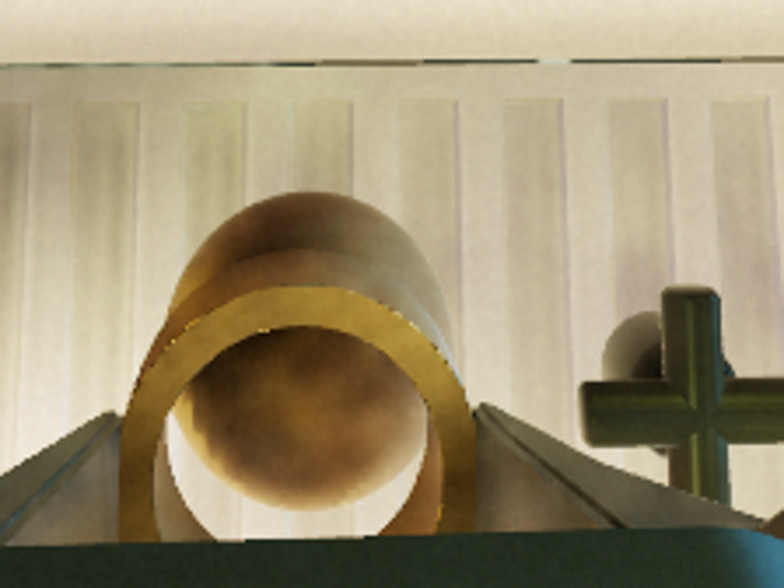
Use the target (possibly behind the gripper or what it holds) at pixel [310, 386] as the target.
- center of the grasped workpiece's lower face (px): [297, 424]
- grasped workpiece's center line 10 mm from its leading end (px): [298, 458]
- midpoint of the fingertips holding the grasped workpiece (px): [289, 439]
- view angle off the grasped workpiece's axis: 20°
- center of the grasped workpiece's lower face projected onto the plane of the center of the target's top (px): [297, 417]
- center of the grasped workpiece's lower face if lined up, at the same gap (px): [310, 392]
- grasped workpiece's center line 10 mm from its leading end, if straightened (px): [298, 453]
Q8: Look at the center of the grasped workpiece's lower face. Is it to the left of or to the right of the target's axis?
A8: left
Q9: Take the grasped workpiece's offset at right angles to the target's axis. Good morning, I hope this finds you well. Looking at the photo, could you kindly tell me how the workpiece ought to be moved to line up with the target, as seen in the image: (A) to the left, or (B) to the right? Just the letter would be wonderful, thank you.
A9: B
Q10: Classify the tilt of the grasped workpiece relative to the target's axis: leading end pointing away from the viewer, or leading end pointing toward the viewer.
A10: toward
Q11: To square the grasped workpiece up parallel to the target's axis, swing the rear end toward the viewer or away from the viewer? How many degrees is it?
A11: toward, 3°
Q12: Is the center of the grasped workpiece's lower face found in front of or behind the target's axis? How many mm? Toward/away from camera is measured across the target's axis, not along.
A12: behind, 3 mm
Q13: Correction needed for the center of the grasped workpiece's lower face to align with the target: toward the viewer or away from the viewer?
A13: toward
